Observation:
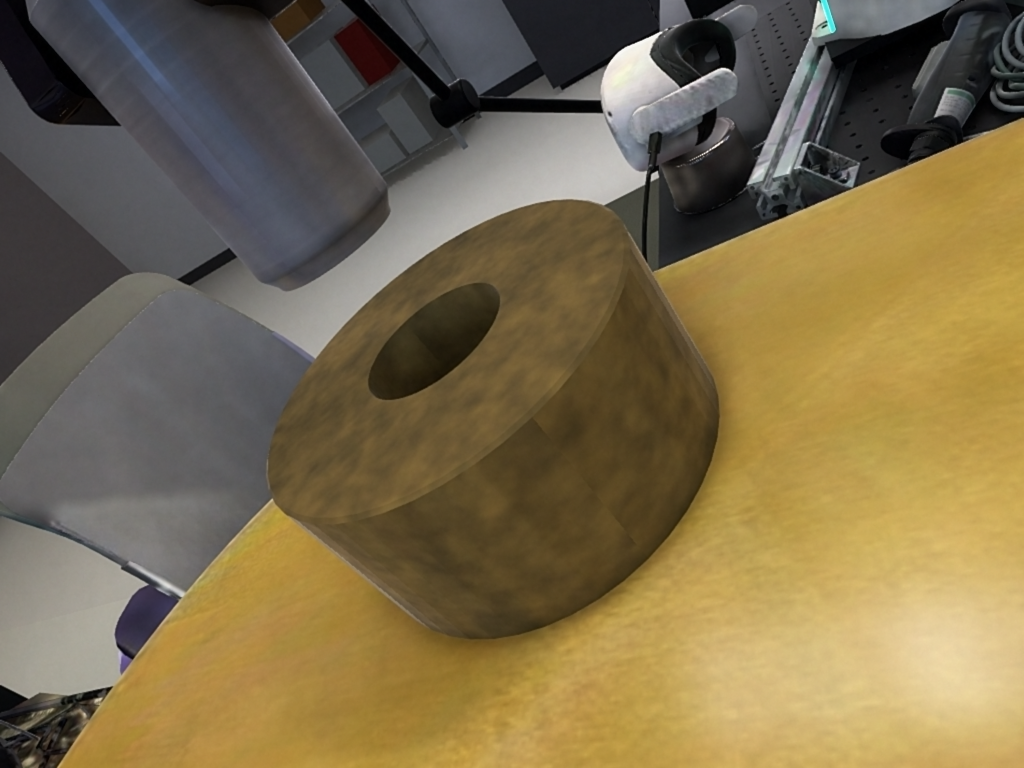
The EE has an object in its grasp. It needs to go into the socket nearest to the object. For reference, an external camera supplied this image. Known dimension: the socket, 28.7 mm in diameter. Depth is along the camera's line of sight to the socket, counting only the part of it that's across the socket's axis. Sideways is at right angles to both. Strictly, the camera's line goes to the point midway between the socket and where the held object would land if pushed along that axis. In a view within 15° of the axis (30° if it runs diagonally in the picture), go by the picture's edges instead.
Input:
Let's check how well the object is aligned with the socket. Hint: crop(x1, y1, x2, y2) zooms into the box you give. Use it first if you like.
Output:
crop(40, 0, 670, 630)
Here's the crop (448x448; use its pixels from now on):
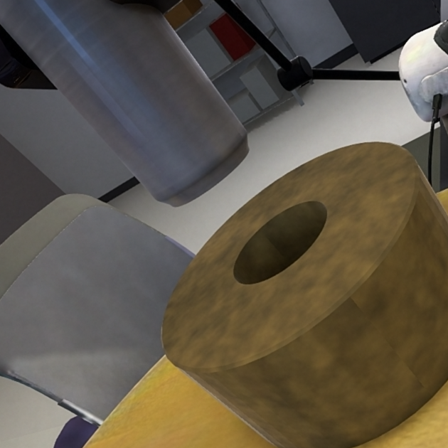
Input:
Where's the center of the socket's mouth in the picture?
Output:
[279, 240]
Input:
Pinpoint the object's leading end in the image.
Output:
[210, 176]
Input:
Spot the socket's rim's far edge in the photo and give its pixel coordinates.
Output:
[264, 224]
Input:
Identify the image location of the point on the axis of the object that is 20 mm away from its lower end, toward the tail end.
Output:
[155, 107]
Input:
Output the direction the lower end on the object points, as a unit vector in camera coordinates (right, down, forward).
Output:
[0.53, 0.72, 0.45]
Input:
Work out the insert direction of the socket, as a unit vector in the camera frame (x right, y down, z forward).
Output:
[0.54, 0.66, 0.52]
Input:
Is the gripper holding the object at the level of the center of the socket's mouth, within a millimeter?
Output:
No
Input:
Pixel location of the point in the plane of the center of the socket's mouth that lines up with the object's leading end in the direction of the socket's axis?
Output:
[260, 233]
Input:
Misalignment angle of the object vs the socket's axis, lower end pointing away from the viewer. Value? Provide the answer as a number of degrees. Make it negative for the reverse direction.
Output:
-4
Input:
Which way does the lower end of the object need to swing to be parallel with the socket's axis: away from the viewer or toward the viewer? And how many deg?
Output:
4° away
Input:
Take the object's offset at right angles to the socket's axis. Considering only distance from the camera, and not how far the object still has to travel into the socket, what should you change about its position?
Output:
Move it closer to the camera
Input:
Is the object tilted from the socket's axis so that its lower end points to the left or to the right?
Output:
Left
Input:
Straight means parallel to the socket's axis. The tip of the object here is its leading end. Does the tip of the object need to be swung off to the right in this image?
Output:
Yes.
